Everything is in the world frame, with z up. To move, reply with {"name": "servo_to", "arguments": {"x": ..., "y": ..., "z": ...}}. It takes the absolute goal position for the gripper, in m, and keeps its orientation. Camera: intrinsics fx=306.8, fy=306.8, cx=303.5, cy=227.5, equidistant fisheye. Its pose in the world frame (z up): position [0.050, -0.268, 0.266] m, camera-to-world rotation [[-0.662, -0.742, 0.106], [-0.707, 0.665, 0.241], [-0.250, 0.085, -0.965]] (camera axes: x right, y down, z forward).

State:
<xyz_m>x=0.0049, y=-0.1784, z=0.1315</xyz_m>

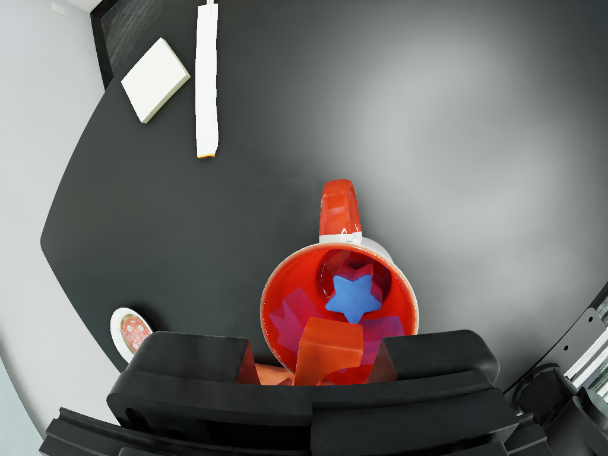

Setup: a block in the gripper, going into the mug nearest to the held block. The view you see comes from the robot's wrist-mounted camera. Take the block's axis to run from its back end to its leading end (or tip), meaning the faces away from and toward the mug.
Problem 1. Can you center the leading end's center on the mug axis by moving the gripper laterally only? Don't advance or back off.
{"name": "servo_to", "arguments": {"x": 0.0219, "y": -0.1992, "z": 0.1315}}
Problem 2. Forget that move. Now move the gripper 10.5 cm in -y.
{"name": "servo_to", "arguments": {"x": 0.0049, "y": -0.2834, "z": 0.1315}}
